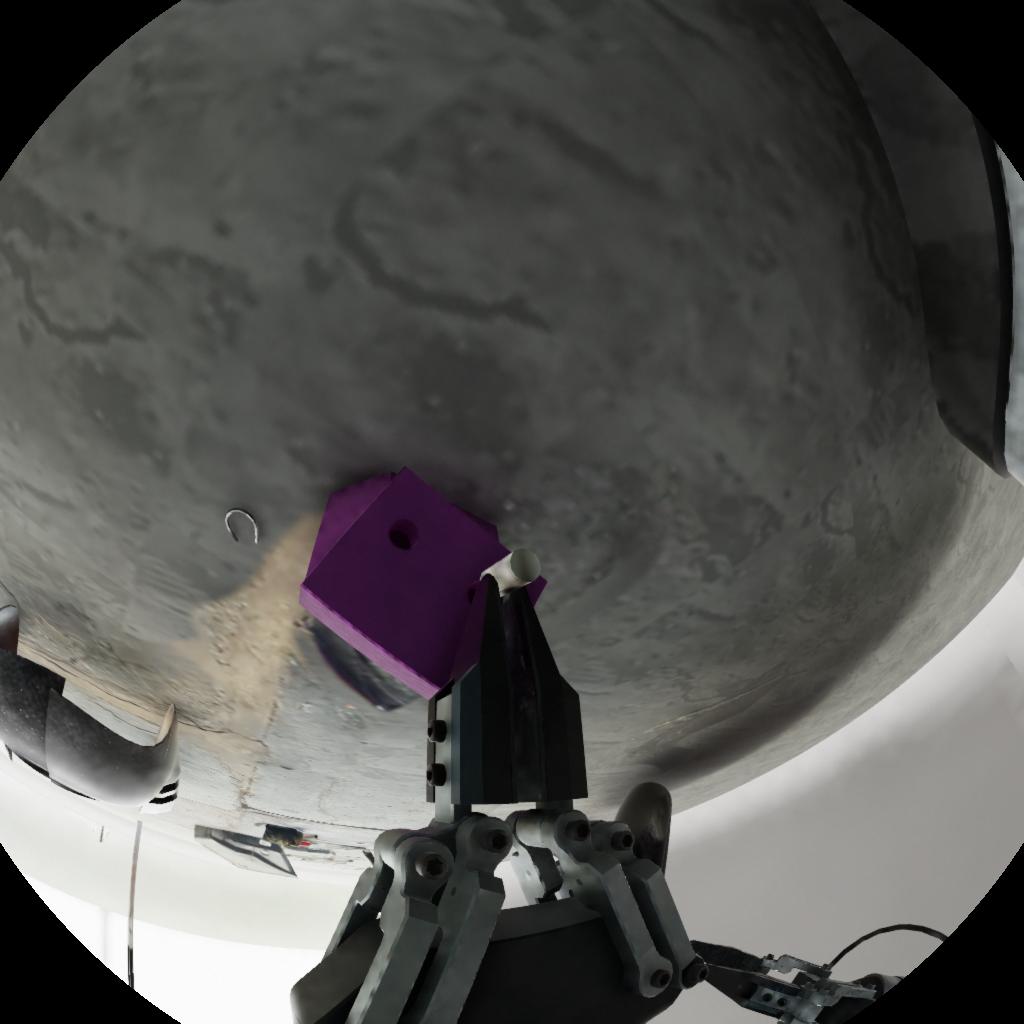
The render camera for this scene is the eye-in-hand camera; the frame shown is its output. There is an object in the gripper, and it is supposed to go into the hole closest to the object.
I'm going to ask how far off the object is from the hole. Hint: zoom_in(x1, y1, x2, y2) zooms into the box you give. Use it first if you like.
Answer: zoom_in(420, 520, 570, 670)
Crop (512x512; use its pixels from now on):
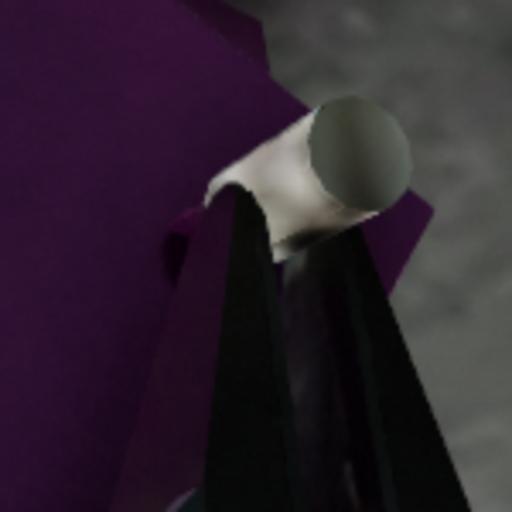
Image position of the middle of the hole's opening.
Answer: [211, 257]
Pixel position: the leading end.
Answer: [253, 214]
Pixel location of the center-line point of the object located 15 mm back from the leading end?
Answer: [342, 163]
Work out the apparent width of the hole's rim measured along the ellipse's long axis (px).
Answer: 107 px
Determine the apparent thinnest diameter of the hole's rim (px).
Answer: 94 px
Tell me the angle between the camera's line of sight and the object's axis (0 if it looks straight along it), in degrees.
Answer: 31°
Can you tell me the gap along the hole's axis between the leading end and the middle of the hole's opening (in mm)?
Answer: 16.5 mm
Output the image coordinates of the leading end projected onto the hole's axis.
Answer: [291, 217]
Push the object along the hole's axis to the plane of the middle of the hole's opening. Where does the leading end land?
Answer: [176, 255]
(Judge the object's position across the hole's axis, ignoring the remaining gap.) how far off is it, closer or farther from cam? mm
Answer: closer, 3.2 mm
